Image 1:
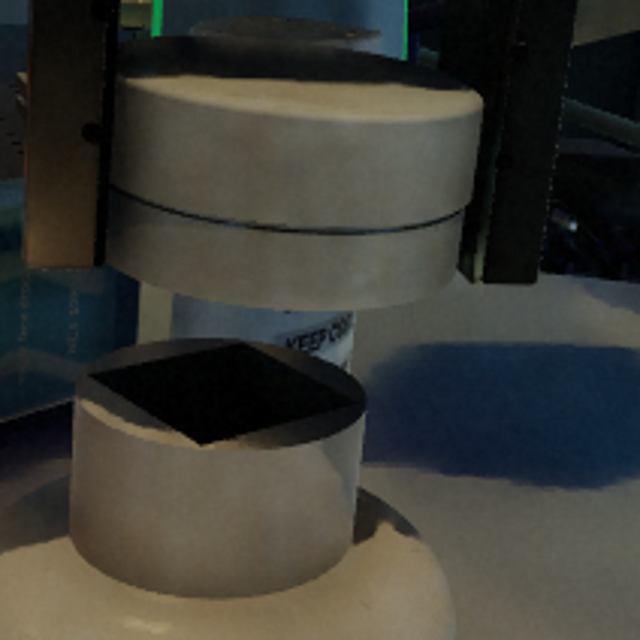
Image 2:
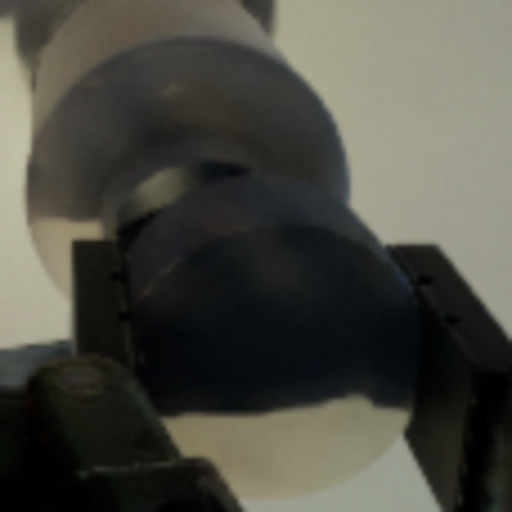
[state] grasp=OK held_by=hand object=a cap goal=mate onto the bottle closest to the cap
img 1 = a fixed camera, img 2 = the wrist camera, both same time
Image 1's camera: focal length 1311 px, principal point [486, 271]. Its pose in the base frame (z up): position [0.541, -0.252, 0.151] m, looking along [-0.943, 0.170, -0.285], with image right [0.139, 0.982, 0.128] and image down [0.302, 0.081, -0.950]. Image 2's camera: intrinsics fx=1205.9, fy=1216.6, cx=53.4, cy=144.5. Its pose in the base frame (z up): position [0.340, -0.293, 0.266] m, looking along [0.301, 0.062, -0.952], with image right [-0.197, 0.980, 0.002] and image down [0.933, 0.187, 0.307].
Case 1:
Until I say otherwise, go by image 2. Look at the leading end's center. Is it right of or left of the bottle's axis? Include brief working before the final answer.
Leading end at [251, 301], bottle at [205, 256]
Gap along the axis ≈ 16.2 mm
Pushed straight on, it lands at [234, 256]
Its miss has a component of 28.5 px right
Scale that way ≈ 6.52 px/mm
Offset = 28.5 / 6.52 = 4.4 mm
Answer: Right
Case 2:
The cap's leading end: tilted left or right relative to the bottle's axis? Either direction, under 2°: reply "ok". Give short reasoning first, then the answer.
Leading end at [251, 301]
10 mm back along its center line: [263, 335]
If it were straight, that would be at [263, 334]
The difference has a component of 0.6 px left
At about 7.54 px/mm, that's 0.6 / 7.54 = 0.1 mm
Its rear end leans asin(0.1 / 10) = 1° that way, so its leading end points right
Answer: ok
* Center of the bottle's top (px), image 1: [224, 388]
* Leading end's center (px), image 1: [278, 247]
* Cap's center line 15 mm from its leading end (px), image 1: [290, 108]
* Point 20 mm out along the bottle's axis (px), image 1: [238, 211]
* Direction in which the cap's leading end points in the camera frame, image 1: [-0.13, 0.94, 0.30]
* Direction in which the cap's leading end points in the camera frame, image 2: [0.00, -0.33, 0.95]
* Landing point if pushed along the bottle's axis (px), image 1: [266, 387]
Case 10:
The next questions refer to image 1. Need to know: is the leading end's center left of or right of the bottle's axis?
Right
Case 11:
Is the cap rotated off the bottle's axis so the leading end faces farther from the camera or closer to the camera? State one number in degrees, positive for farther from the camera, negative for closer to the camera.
1
